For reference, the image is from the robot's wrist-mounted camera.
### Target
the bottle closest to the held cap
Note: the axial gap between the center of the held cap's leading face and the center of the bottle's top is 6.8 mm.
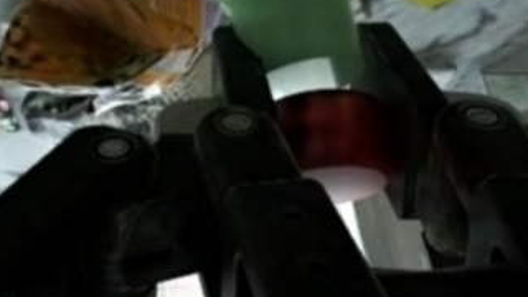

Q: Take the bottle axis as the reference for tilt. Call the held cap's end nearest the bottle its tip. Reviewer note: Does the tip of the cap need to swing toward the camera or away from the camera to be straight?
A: The tip needs to swing 6° toward the camera.
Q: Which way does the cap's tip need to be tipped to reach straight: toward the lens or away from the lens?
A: Toward the lens, by 6°.
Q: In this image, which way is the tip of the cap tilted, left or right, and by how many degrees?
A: Right, 4 degrees
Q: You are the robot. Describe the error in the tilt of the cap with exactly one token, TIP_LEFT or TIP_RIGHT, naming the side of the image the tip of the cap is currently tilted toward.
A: TIP_RIGHT
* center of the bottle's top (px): [307, 80]
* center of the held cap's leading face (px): [315, 116]
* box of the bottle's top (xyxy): [248, 56, 366, 102]
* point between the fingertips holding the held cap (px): [296, 65]
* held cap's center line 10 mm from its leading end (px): [323, 169]
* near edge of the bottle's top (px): [302, 60]
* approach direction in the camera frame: [-0.15, -0.90, 0.41]
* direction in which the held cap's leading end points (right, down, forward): [-0.05, -0.87, 0.50]
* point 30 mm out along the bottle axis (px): [347, 245]
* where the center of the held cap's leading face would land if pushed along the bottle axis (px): [306, 81]
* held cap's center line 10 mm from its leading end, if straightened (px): [328, 170]
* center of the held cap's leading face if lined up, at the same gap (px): [315, 115]
